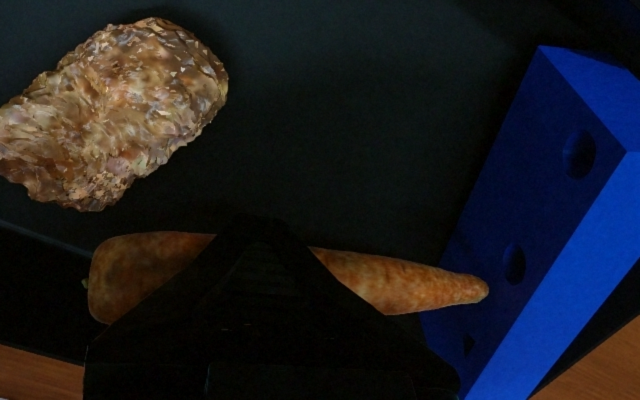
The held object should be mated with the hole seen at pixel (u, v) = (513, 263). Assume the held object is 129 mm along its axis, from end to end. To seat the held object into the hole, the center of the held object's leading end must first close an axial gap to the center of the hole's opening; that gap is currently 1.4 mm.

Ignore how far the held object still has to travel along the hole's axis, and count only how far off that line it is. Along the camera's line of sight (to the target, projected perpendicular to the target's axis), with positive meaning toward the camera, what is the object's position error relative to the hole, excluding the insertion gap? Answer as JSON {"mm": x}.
{"mm": -15}
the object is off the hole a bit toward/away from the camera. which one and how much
away, 15 mm
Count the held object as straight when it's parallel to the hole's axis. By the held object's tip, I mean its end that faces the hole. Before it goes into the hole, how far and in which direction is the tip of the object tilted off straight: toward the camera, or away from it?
5.8° away from the camera
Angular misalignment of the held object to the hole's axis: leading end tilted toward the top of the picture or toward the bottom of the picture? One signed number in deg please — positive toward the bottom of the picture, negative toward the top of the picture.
0.6
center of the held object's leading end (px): [487, 289]
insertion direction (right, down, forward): [0.98, 0.05, 0.19]
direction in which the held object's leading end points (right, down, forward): [0.95, 0.07, 0.29]
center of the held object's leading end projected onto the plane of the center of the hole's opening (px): [491, 289]
